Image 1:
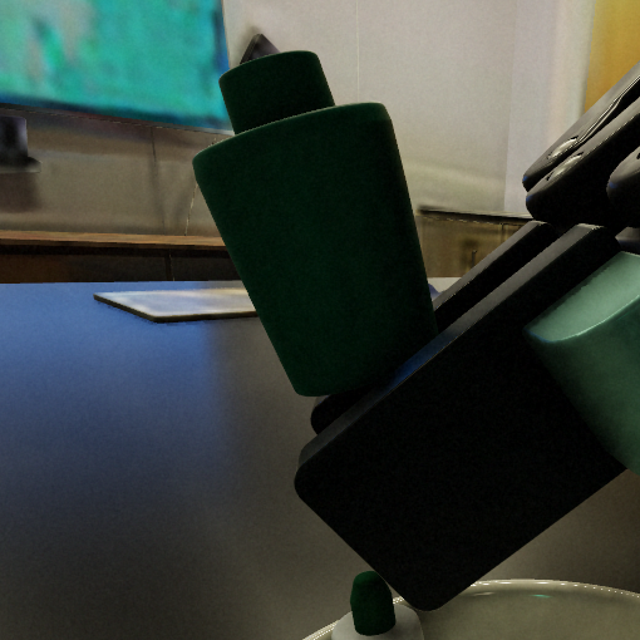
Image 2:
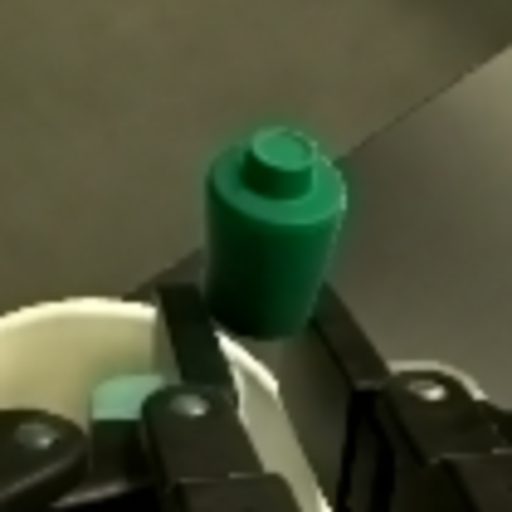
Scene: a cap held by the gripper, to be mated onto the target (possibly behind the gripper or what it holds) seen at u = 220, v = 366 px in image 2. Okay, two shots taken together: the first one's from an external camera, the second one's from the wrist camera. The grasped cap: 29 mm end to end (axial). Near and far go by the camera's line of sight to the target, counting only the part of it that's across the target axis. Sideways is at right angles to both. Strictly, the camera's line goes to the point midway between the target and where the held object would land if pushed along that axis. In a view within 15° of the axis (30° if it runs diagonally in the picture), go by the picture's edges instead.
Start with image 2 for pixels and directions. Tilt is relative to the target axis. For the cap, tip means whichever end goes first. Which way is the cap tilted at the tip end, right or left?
Right

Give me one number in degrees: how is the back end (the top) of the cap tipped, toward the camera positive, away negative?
-18°

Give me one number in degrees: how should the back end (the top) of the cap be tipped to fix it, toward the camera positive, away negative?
+18°

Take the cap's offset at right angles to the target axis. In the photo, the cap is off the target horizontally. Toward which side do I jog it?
The left side

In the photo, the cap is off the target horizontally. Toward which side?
The right side
